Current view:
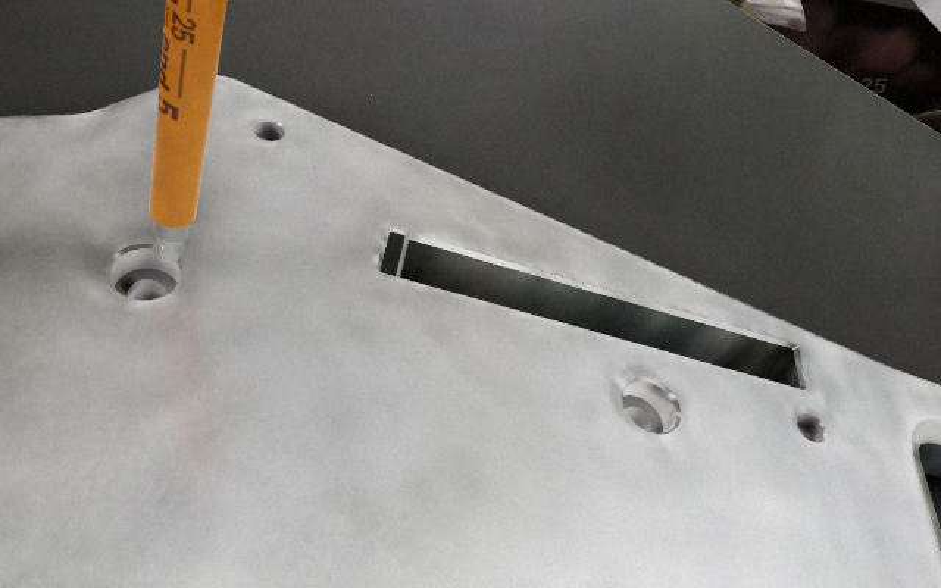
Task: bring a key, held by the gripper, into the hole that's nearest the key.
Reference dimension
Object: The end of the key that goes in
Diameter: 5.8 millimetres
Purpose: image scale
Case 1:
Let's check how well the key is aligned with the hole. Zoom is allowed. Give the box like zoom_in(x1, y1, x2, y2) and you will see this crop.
zoom_in(80, 110, 290, 320)
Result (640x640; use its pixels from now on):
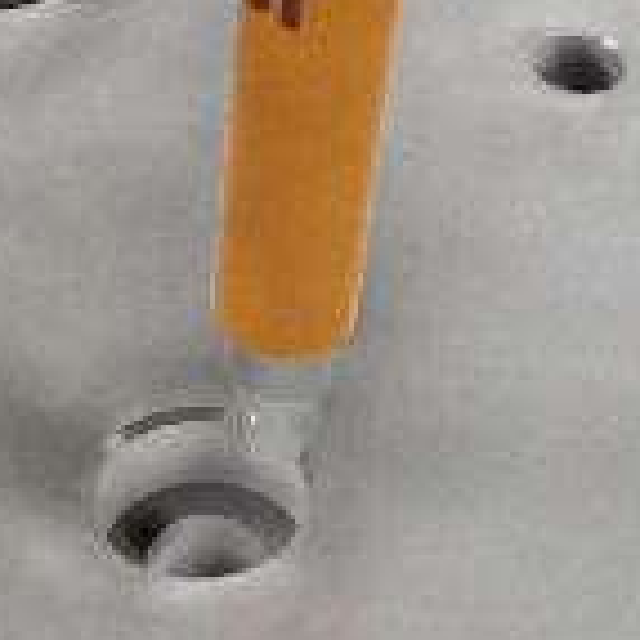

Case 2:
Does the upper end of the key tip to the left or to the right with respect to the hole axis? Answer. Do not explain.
right

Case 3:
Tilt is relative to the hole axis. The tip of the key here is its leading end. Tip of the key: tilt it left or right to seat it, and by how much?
Right by 5°

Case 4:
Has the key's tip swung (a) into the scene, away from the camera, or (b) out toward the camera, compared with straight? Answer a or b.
b

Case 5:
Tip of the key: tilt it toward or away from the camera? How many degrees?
Away, 2°

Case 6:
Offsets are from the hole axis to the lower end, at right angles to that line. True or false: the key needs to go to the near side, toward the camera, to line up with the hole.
True

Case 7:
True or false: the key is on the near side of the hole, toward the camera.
False

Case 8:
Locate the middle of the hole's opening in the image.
(201,491)

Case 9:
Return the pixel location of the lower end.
(268,443)

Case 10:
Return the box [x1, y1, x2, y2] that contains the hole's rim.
[91, 414, 308, 572]

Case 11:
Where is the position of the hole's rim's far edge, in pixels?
(199,413)

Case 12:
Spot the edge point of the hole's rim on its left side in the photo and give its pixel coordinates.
(91,493)

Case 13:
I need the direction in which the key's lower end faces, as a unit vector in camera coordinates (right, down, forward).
[-0.35, 0.63, 0.70]

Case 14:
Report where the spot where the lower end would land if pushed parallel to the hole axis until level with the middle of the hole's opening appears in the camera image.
(269,458)

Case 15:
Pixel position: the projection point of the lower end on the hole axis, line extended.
(200,476)

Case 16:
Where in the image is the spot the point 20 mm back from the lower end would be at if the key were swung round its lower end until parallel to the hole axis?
(264,209)
